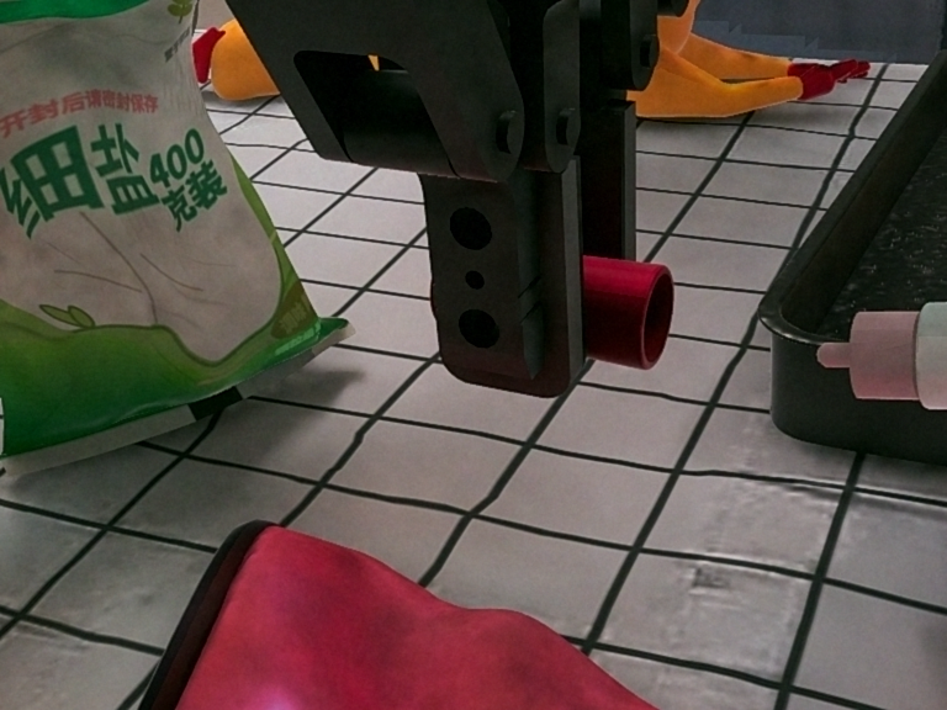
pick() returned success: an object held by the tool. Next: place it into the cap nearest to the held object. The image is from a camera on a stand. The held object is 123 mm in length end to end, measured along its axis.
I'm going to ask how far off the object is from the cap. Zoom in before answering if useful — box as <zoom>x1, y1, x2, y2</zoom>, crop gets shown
<zoom>487, 0, 947, 460</zoom>
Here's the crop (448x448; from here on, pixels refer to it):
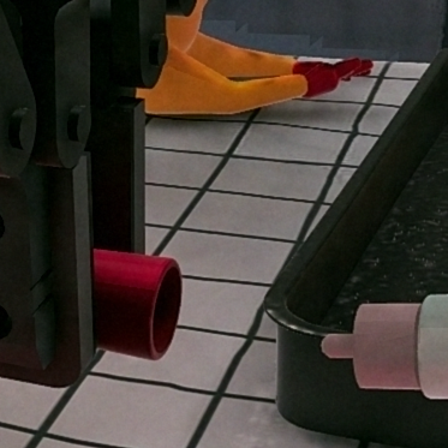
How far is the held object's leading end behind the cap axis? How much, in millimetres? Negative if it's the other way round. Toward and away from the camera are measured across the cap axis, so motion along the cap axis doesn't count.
2.5
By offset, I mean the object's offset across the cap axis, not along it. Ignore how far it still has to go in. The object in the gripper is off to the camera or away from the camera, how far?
Away from the camera, 2.5 mm.
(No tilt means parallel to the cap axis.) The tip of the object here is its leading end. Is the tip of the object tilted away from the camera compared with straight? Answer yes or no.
yes
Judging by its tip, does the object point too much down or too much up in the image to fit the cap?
down
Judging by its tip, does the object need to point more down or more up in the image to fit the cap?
up
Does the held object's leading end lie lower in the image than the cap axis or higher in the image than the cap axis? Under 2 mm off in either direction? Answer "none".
none
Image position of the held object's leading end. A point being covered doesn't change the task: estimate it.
(321, 345)
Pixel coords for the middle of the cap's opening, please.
(166, 310)
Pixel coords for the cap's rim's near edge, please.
(154, 307)
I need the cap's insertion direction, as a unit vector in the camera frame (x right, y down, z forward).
[-0.90, -0.17, 0.40]
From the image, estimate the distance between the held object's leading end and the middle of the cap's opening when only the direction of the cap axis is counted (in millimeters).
24.1
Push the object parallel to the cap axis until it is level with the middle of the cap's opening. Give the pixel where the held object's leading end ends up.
(169, 319)
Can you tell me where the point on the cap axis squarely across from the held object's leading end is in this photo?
(320, 335)
